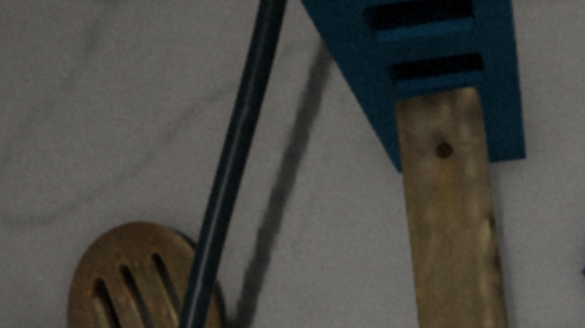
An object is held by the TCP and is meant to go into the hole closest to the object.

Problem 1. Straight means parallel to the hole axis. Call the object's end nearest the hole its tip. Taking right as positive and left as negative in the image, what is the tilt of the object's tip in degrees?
-3°
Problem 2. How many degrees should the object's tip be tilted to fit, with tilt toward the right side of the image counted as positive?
3°
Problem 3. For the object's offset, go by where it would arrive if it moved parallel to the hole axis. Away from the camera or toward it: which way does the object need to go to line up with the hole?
away
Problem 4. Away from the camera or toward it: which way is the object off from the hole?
toward
